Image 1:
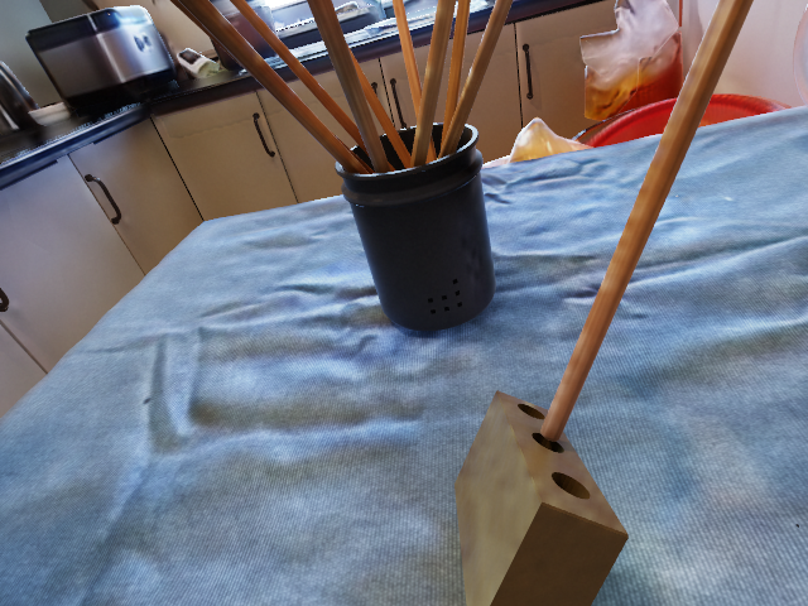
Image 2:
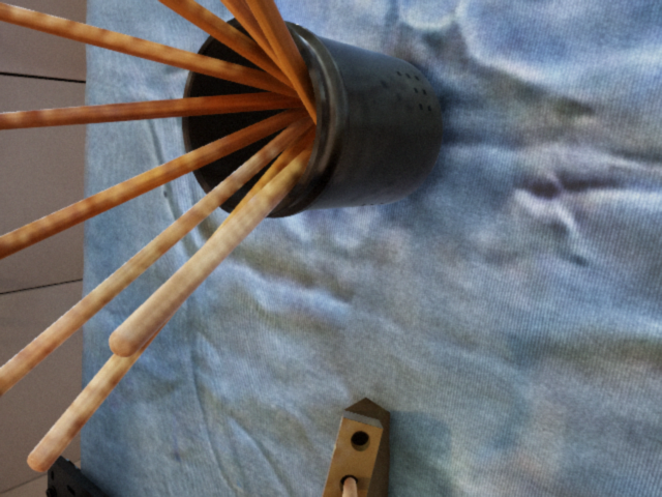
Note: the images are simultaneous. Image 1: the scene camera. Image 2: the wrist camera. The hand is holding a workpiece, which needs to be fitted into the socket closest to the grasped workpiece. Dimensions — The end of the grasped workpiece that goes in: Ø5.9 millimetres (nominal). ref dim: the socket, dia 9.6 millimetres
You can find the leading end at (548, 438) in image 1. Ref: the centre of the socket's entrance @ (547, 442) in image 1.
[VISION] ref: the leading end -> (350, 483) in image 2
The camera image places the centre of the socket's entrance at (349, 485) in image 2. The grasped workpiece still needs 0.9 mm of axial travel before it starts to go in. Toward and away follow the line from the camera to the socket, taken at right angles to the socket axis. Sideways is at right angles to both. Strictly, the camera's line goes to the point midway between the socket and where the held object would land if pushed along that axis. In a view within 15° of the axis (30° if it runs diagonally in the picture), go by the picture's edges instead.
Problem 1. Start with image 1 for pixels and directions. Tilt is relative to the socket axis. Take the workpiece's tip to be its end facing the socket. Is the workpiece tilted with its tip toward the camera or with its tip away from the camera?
It's tilted 2° with its tip toward the camera.
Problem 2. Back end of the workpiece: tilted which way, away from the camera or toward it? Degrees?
Away from the camera, 2°
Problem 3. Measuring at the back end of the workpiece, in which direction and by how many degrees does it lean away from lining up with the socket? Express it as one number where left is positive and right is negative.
+3°
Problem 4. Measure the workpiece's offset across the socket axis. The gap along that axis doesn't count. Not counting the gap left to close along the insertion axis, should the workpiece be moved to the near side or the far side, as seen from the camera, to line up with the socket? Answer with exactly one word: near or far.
near
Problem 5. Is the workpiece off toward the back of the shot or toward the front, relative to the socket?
Toward the back
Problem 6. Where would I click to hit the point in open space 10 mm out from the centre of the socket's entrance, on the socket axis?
(562, 412)
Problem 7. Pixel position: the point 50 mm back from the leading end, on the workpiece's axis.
(617, 276)
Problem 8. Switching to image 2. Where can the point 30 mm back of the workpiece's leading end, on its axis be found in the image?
(350, 494)
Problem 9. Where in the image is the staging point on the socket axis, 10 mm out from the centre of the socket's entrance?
(349, 489)
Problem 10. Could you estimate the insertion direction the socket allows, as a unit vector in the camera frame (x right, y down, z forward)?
[0.02, 0.18, 0.98]
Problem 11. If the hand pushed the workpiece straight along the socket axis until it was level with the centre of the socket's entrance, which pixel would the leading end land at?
(350, 483)
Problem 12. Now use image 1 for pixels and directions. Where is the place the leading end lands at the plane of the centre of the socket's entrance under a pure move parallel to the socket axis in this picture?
(547, 440)
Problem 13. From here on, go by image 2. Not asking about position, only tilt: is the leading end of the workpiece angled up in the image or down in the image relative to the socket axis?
Down
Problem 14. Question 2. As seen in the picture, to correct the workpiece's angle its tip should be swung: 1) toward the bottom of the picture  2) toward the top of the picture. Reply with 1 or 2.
2
